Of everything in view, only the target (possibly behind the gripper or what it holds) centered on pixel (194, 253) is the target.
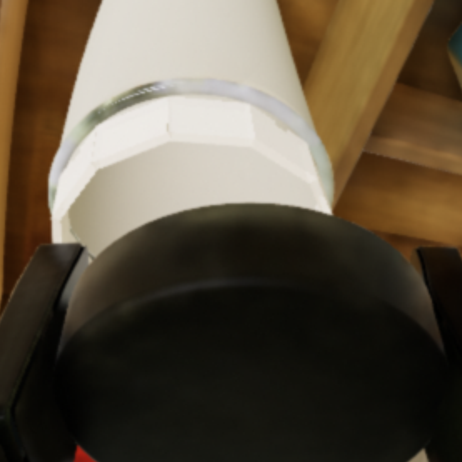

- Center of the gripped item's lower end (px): (250, 346)
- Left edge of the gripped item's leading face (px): (72, 348)
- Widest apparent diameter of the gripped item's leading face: 365 px
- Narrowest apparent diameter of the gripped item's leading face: 240 px
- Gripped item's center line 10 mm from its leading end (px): (251, 405)
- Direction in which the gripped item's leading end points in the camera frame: [-0.04, -0.63, 0.78]
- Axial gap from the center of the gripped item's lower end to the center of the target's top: 17.0 mm
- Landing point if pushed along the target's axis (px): (238, 260)

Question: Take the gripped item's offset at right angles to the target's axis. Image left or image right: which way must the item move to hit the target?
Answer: Image left

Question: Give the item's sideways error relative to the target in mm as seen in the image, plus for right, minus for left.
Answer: +6.8 mm

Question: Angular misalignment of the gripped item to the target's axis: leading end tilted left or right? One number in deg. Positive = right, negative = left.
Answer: 5

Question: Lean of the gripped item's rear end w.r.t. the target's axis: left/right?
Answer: Left

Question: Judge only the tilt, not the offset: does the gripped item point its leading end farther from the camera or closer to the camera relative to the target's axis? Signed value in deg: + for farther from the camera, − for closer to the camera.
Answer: 3

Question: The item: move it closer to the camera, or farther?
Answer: Closer

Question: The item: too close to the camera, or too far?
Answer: Too far
